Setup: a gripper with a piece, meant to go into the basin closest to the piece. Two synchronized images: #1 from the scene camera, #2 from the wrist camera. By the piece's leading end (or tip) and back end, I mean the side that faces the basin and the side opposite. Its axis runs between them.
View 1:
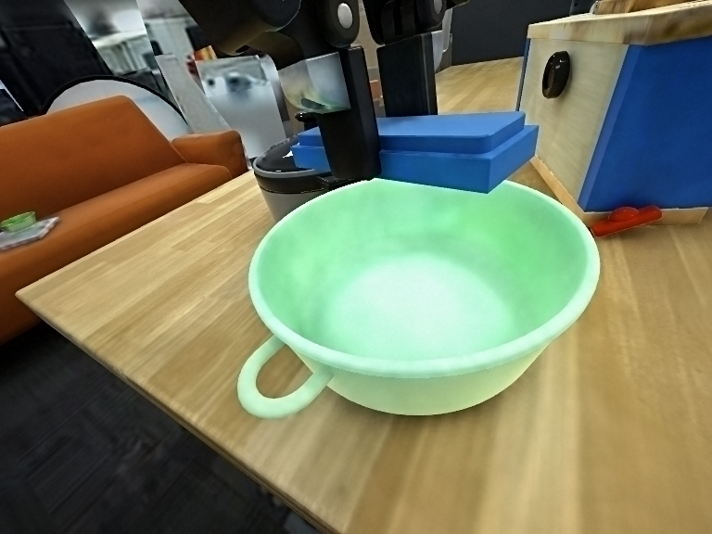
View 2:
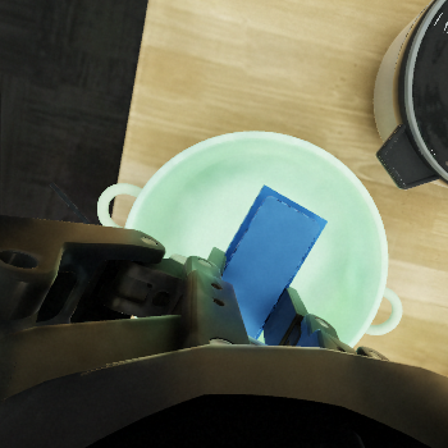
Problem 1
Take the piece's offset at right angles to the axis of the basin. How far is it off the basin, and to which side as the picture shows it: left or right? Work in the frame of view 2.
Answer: 5.8 mm to the left
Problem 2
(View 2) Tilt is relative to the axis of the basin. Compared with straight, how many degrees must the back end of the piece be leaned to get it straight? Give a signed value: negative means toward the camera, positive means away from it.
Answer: +3°
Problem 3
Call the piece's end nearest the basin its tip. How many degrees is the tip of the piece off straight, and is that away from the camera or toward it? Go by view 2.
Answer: 3°, away from the camera
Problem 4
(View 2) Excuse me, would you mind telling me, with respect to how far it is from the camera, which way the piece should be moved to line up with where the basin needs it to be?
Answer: Farther from the camera
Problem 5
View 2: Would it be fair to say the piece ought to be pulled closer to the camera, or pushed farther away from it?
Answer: pushed
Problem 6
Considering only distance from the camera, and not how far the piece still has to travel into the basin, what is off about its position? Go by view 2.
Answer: It is too close to the camera
